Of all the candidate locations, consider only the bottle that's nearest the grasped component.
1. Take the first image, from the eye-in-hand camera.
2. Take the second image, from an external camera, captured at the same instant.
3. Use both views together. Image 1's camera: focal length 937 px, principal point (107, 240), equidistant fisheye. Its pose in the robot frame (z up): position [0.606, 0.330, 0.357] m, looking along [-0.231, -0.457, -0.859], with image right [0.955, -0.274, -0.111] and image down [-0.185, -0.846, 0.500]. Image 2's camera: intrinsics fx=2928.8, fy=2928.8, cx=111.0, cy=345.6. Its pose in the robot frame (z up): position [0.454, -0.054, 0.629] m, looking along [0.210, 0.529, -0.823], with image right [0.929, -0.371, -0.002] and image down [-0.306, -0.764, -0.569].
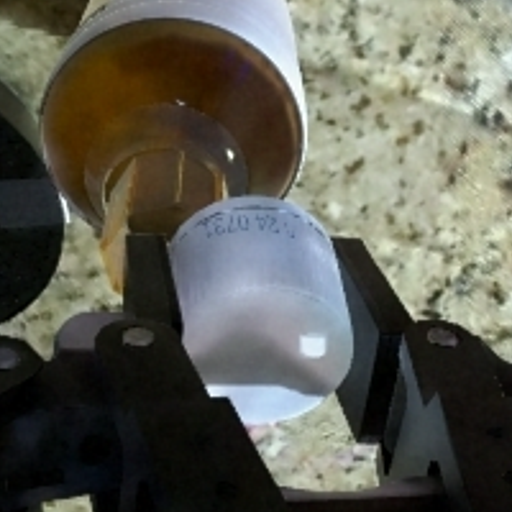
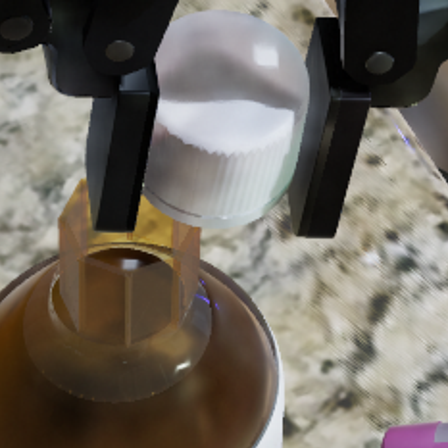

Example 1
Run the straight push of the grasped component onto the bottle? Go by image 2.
No. Tilt the grasped component's back end 3.8° to the left and 5.0° away from the viewer, pivoting on its leading end. Shift the grasped component 14 mm to the left and 7 mm toward the viewer. Then push it straight on.
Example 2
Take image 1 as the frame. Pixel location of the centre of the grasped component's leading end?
(249, 268)
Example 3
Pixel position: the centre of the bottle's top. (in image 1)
(166, 258)
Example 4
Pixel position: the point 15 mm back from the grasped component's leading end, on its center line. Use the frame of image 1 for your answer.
(255, 323)
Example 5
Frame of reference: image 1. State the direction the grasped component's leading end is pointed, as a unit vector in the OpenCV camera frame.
[0.06, -0.58, 0.81]
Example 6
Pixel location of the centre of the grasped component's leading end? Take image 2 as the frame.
(210, 156)
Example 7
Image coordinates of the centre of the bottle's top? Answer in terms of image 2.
(129, 219)
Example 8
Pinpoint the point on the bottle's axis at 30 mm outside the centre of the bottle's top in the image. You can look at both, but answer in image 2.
(130, 114)
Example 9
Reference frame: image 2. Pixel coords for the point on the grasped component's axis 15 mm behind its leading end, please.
(218, 109)
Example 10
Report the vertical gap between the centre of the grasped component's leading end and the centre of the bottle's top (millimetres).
10
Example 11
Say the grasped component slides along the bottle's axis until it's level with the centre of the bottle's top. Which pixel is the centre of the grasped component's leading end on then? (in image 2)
(209, 190)
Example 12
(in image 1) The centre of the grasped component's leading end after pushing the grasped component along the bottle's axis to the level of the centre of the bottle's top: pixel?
(248, 239)
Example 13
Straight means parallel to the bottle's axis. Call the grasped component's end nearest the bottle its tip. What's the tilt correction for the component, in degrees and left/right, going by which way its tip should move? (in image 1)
3.0° right
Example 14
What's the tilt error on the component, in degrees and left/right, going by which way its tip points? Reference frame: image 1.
3.0° left
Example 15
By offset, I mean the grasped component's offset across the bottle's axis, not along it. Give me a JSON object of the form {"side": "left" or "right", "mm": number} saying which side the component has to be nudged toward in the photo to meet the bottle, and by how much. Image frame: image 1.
{"side": "left", "mm": 15}
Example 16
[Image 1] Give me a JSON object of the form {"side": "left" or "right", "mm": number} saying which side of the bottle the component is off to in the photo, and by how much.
{"side": "right", "mm": 15}
